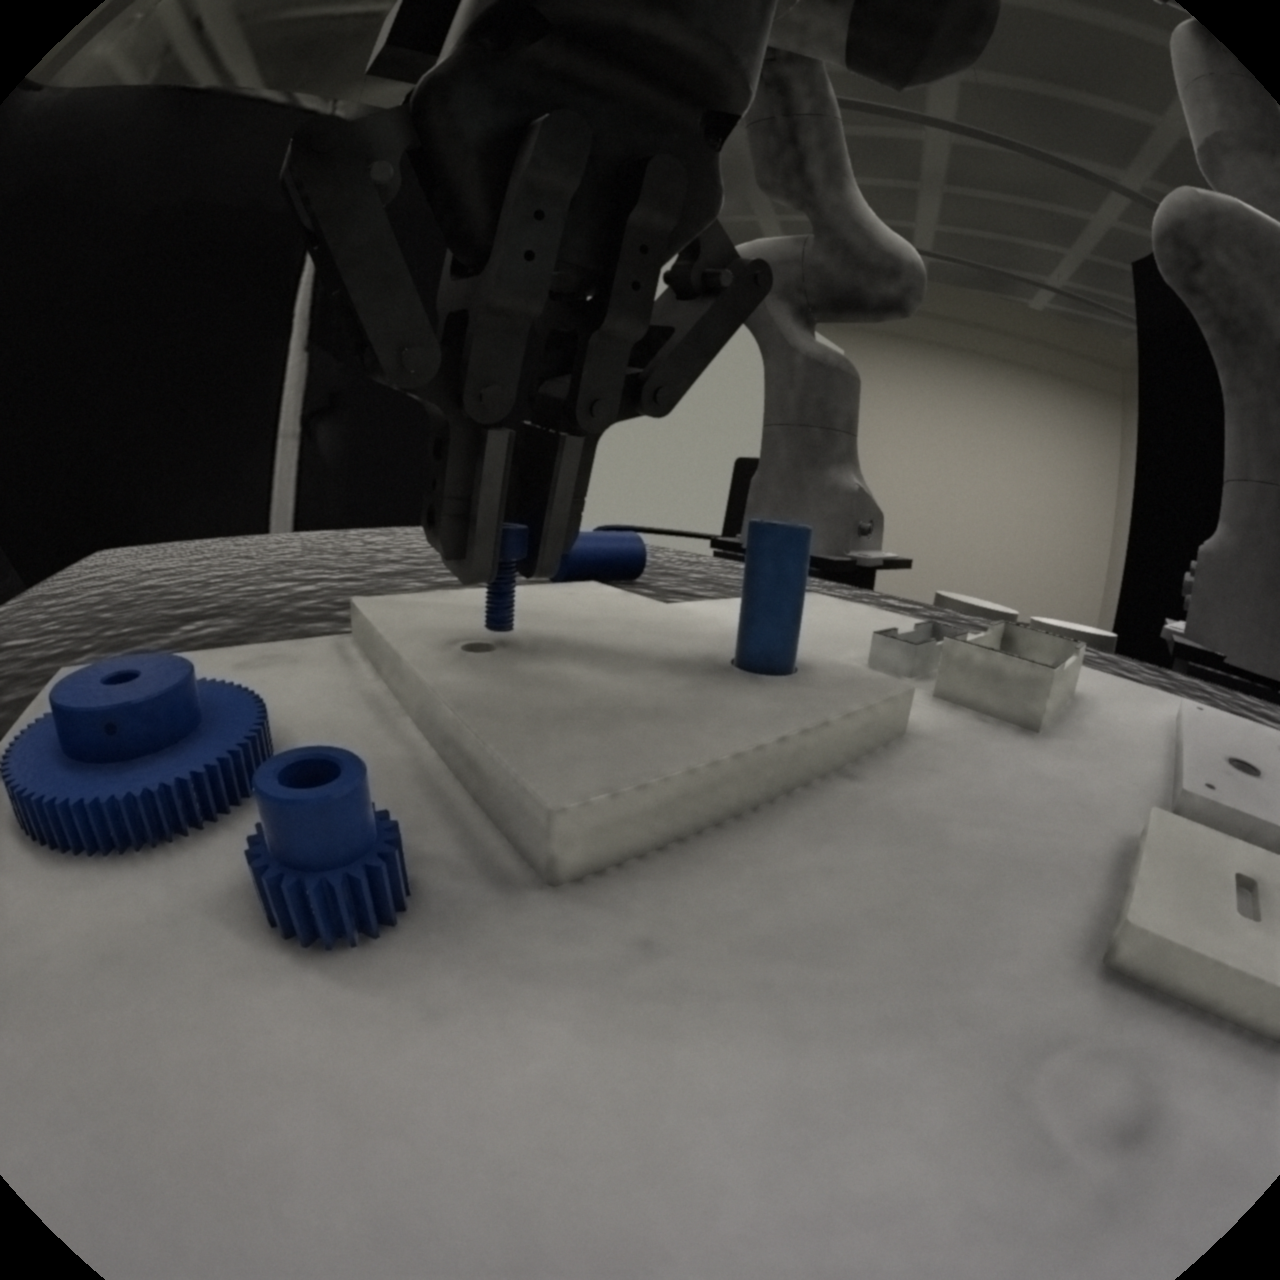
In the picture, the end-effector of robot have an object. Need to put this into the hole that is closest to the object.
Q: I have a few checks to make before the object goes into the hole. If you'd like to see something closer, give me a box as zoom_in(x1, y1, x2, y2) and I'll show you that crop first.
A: zoom_in(340, 510, 540, 710)
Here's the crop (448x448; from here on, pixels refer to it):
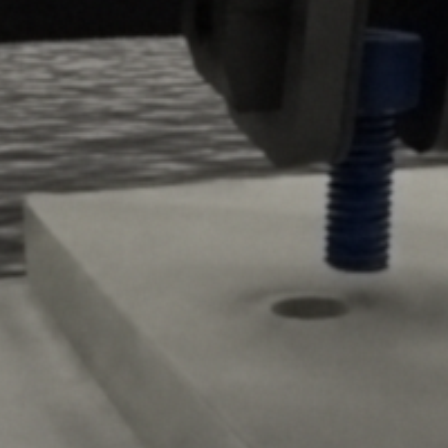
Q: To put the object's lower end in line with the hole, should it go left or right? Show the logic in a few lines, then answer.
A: Leading end at (356, 265), hole at (311, 306)
Gap along the axis ≈ 3.4 mm
Pushed straight in, it lands at (356, 293)
Its miss has a component of 44.9 px right
Scale that way ≈ 8.71 px/mm
Offset = 44.9 / 8.71 = 5.2 mm
So: left
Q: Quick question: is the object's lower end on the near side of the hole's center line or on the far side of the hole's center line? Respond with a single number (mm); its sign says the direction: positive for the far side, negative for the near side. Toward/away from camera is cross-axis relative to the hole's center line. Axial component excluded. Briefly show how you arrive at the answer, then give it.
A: Leading end at (356, 265), hole at (311, 306)
Gap along the axis ≈ 3.4 mm
Pushed straight in, it lands at (356, 293)
Its miss has a component of 12.8 px to the far side
Scale that way ≈ 2.41 px/mm
Offset = 12.8 / 2.41 = 5.3 mm
So: +5.3
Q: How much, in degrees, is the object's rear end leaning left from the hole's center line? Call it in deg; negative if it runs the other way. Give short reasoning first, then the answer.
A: Leading end at (356, 265)
20 mm back along its center line: (364, 92)
If it were straight, that would be at (359, 91)
The difference has a component of 4.5 px right
At about 8.87 px/mm, that's 4.5 / 8.87 = 0.5 mm
Its rear end leans asin(0.5 / 20) = 1° that way, so its leading end points left
So: -1
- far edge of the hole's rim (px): (311, 295)
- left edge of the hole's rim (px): (271, 306)
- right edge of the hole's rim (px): (351, 306)
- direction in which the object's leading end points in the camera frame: [-0.10, 0.96, 0.27]
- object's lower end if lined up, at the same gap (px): (311, 276)
